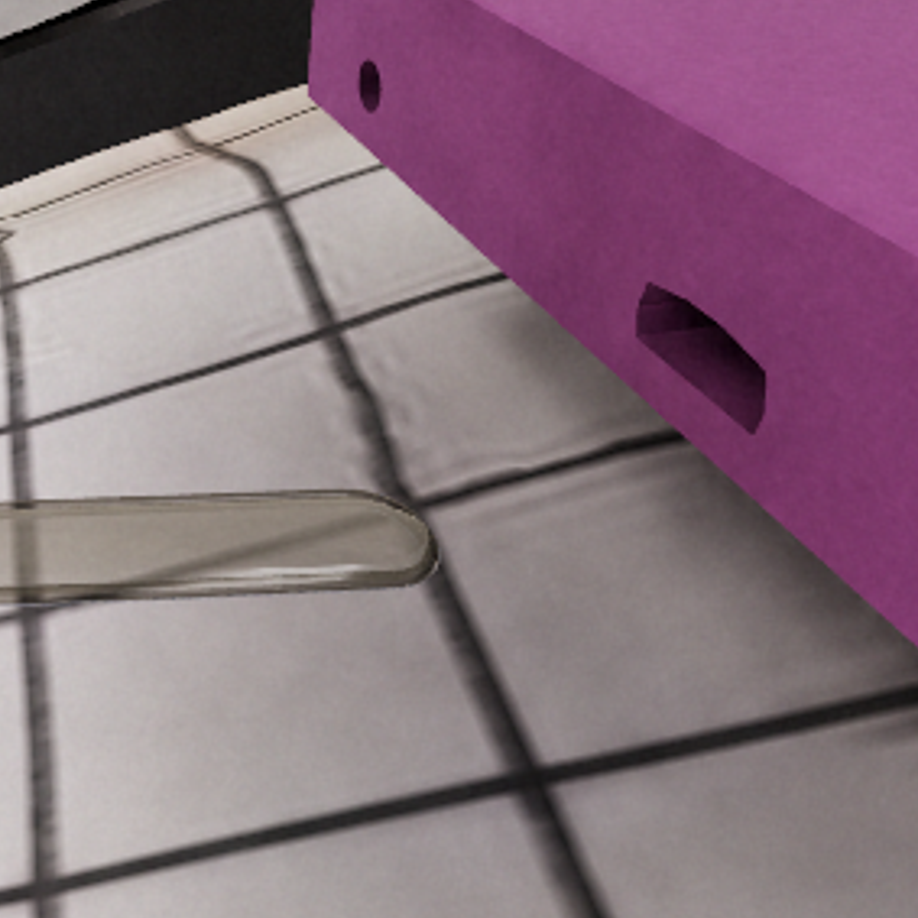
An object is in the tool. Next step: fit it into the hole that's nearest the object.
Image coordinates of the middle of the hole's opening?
(698, 349)

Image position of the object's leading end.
(431, 532)

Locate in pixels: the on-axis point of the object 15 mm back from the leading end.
(227, 542)

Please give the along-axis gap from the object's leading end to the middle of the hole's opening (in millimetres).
22.9

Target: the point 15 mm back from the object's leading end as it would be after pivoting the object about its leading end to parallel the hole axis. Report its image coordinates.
(226, 561)

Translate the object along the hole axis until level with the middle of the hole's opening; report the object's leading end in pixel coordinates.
(738, 489)

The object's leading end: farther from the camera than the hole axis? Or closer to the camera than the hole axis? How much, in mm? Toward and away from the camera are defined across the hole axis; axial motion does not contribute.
0.7 mm closer

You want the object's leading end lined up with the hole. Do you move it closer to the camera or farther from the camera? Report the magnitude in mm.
0.7 mm farther

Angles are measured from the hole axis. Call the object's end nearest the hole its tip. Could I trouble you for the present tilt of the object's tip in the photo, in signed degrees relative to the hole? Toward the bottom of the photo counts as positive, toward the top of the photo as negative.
+5°

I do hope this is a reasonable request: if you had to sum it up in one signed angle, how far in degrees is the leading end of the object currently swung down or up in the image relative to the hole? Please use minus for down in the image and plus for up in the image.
-5°

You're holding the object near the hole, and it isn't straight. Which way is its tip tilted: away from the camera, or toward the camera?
away

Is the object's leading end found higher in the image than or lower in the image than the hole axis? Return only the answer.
Lower

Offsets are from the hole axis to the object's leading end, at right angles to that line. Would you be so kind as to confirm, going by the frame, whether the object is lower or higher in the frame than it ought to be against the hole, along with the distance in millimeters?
Lower, 10.4 mm
